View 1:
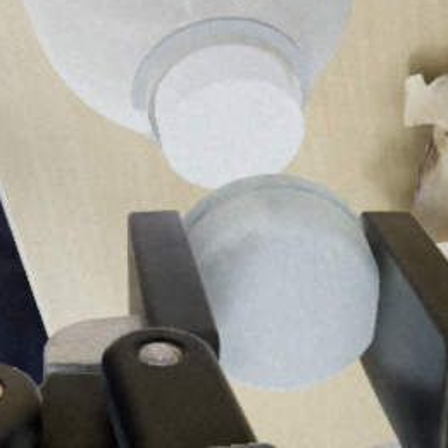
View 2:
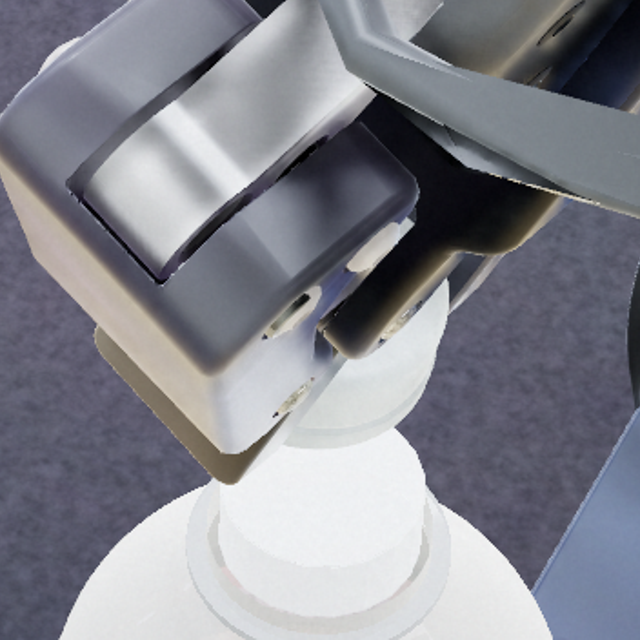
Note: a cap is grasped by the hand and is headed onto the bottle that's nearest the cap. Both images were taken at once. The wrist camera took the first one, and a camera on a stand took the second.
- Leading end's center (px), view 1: (268, 260)
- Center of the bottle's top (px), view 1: (233, 136)
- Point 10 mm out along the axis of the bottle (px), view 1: (246, 180)
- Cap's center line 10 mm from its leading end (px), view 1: (281, 304)
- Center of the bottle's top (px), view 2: (322, 483)
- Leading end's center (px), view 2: (299, 335)
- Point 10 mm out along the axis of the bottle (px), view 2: (326, 425)
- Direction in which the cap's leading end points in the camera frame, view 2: [-0.19, 0.59, 0.79]
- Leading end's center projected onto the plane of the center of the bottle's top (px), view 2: (291, 468)
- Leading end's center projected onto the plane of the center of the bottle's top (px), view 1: (237, 155)
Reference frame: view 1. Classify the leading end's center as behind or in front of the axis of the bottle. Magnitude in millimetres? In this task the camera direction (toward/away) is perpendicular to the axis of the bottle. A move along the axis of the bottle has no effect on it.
Behind, 4 mm
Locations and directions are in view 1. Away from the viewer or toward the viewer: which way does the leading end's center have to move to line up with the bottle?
Toward
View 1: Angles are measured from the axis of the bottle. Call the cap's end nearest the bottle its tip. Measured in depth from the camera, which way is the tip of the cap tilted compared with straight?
Away from the camera
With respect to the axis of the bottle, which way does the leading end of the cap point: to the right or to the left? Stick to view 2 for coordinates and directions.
Left
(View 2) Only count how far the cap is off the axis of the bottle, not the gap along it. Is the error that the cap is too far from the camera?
Yes
